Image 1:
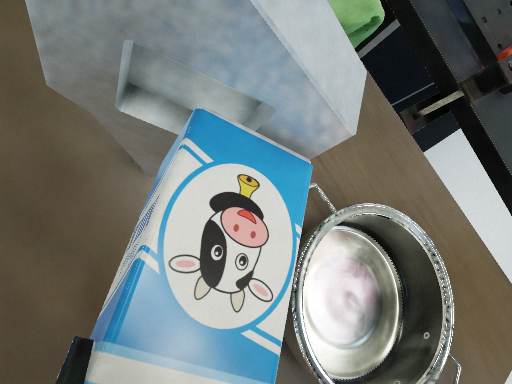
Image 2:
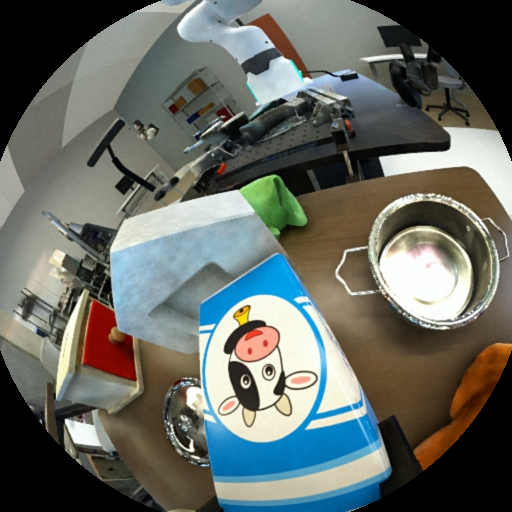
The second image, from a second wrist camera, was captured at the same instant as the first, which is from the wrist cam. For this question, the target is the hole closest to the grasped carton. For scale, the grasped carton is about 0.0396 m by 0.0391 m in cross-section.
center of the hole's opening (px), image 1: [187, 109]
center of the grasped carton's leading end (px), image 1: [234, 158]
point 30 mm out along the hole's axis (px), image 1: [153, 204]
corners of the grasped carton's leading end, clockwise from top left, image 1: [199, 99], [315, 159], [257, 200], [164, 158]
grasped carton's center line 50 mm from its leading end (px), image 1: [188, 310]
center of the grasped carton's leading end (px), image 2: [261, 302]
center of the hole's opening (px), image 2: [208, 310]
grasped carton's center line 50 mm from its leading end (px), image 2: [298, 417]
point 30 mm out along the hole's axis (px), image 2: [225, 374]
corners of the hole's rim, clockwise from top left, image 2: [145, 315], [211, 259], [267, 301], [208, 339]
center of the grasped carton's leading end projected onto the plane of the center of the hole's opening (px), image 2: [257, 295]
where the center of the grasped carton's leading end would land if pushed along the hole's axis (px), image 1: [237, 147]
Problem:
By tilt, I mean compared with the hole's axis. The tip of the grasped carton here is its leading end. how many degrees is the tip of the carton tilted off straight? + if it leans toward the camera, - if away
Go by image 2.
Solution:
-7°
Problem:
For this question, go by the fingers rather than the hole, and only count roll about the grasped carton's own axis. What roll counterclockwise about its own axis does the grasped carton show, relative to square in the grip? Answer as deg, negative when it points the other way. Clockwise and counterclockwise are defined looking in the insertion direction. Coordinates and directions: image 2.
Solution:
-1
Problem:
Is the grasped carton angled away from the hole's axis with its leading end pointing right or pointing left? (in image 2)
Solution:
right
